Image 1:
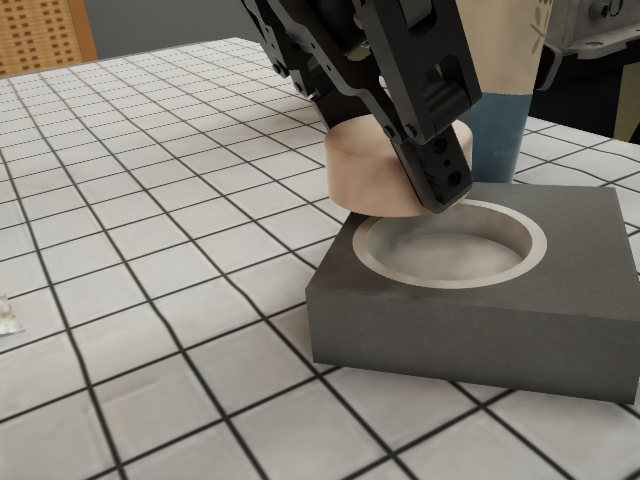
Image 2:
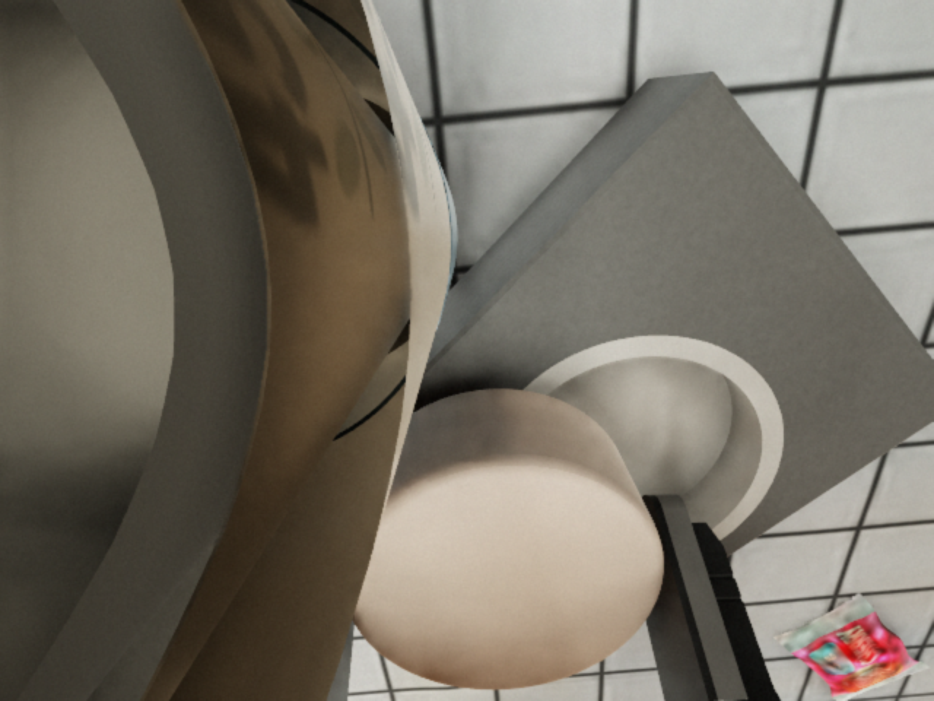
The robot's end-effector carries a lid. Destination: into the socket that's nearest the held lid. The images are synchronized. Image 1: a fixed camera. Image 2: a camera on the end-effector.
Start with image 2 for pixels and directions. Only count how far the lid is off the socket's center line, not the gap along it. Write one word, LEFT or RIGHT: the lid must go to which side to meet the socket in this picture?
RIGHT
